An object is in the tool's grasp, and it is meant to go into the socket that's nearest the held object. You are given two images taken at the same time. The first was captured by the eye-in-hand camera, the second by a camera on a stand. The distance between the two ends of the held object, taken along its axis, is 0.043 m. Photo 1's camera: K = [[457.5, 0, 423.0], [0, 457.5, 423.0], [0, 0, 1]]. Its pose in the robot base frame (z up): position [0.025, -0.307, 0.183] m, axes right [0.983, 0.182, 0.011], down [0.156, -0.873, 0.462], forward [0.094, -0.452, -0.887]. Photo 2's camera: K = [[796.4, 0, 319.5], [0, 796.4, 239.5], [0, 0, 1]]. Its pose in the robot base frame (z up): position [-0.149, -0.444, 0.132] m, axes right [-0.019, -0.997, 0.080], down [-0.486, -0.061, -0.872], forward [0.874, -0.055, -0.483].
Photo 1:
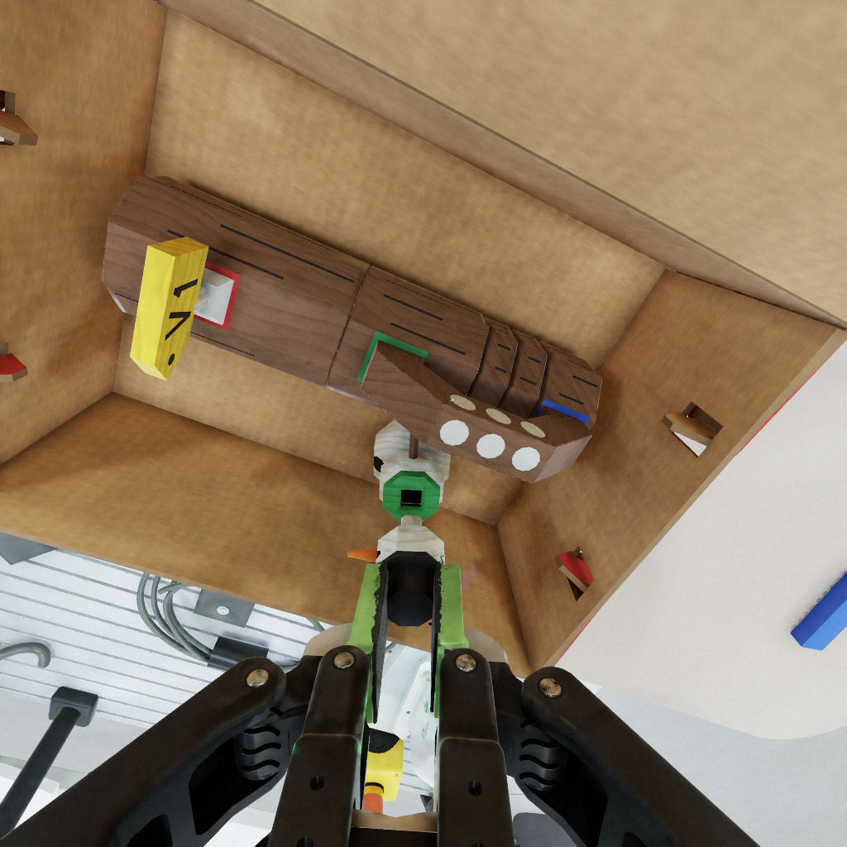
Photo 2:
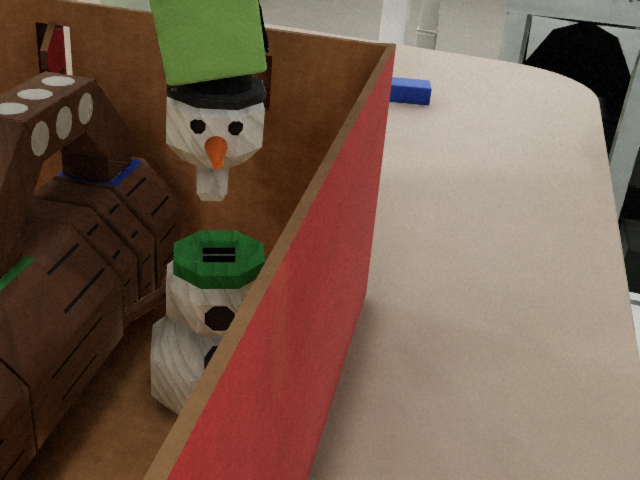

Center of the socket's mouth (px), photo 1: [411, 500]
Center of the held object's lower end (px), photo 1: [411, 520]
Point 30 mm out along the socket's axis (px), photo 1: [410, 547]
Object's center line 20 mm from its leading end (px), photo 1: [410, 556]
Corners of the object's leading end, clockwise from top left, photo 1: [403, 513], [420, 514], [419, 526], [402, 526]
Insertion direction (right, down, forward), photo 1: [-0.01, -0.46, 0.89]
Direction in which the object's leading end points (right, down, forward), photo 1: [-0.01, -0.49, 0.87]
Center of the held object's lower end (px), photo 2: [211, 196]
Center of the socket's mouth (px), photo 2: [219, 251]
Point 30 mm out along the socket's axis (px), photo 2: [221, 151]
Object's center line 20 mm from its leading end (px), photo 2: [214, 126]
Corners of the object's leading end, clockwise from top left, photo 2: [198, 191], [223, 191], [224, 202], [198, 202]
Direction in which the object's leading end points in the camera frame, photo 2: [-0.11, 0.87, 0.48]
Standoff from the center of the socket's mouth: 17 mm
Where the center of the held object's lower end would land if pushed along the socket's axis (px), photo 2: [210, 251]
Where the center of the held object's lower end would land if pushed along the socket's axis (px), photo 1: [411, 495]
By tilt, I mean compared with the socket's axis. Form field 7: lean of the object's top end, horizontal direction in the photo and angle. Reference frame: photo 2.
Right, 2°
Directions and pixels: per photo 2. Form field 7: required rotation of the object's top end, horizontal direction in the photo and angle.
Left, 2°
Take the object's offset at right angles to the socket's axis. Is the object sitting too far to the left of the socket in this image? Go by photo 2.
Yes
